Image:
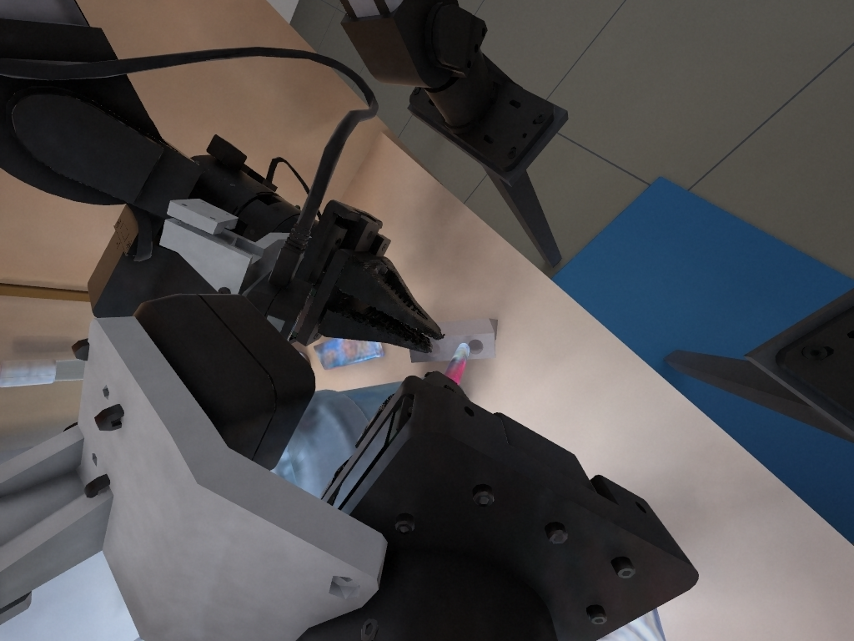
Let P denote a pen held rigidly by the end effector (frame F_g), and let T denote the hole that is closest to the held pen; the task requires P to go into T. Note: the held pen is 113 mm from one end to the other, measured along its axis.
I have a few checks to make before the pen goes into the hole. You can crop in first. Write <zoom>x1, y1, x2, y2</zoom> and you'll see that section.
<zoom>420, 310, 520, 410</zoom>
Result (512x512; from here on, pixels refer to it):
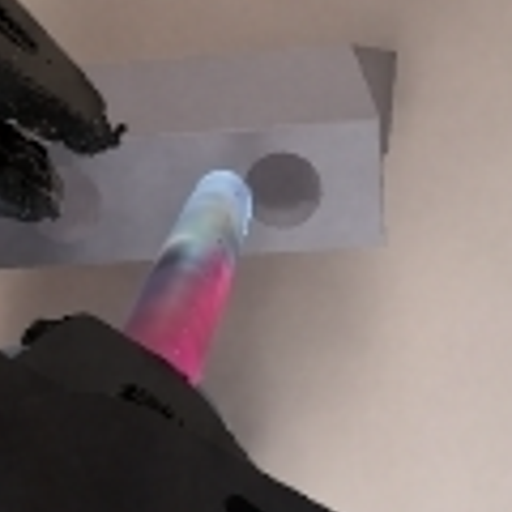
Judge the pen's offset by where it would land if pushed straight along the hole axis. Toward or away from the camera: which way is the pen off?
Toward the camera
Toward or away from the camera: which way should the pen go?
Away from the camera
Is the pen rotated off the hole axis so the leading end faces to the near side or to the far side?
far side
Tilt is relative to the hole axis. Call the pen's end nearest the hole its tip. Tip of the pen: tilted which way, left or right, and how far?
8° to the right
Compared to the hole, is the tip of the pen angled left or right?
Right.
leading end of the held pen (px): [230, 182]
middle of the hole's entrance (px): [282, 190]
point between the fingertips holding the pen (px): [92, 385]
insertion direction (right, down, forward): [0.10, -0.32, 0.94]
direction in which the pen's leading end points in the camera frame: [0.26, -0.21, 0.94]
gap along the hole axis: 4.9 mm
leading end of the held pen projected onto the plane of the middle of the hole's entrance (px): [229, 171]
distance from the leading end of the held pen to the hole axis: 10.3 mm
